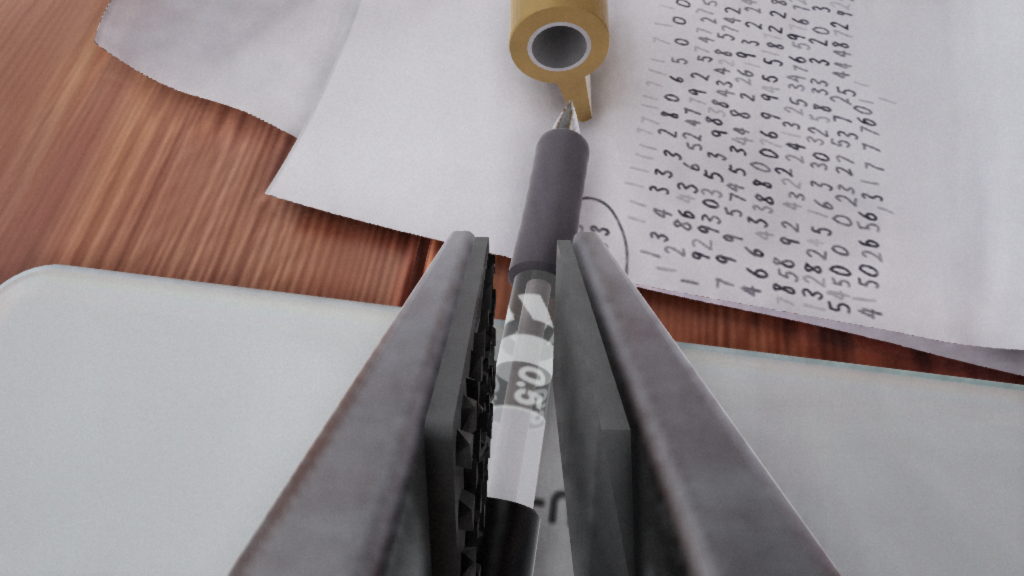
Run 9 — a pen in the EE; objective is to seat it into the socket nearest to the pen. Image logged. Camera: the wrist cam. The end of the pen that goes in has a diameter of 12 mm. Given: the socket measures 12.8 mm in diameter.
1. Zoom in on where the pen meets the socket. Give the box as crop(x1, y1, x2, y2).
crop(360, 0, 680, 320)
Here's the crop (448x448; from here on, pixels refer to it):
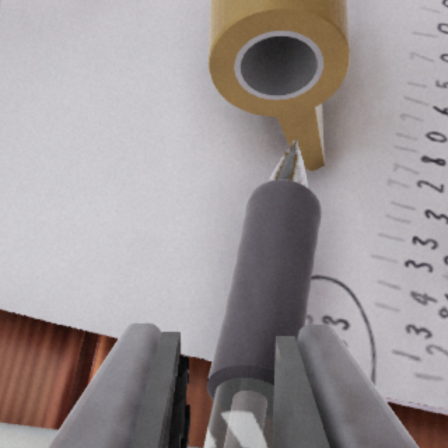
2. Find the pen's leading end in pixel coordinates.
(295, 141)
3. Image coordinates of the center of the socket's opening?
(278, 67)
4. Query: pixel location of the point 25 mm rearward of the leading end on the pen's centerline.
(277, 246)
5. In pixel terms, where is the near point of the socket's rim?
(277, 36)
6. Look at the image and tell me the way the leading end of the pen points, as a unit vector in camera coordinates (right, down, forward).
[0.17, -0.82, 0.55]
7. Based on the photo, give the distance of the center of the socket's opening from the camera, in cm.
14.1 cm
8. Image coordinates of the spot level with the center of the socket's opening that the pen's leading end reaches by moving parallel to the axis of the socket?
(294, 96)
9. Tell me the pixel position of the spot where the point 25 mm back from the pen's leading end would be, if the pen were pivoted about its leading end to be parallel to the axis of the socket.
(298, 268)
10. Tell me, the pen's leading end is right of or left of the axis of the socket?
Right
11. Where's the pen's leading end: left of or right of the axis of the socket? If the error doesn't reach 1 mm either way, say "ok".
Right
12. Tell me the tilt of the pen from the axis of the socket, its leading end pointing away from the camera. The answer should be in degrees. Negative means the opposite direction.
12
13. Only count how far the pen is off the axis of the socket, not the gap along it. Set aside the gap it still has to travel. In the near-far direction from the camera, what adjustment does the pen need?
Move it nearer the camera.
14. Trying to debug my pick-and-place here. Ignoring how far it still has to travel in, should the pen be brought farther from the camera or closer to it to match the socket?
Closer
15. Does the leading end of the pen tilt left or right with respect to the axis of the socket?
Right
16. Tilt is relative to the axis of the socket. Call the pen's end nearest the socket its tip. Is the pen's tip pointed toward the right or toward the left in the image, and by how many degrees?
Toward the right, 7°
